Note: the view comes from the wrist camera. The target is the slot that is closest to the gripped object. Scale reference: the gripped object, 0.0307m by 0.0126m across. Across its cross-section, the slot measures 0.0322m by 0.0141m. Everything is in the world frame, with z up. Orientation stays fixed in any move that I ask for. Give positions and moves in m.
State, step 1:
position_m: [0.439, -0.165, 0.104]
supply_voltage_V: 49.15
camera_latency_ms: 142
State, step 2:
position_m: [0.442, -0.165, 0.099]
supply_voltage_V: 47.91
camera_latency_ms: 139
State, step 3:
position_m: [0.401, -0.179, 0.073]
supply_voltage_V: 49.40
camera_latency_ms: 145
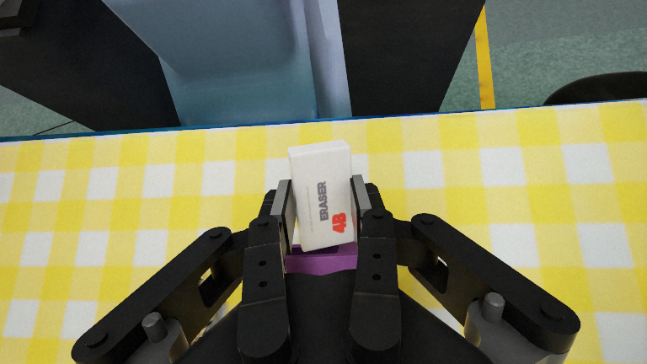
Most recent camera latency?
145 ms
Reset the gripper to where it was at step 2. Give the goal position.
[0.442, -0.165, 0.099]
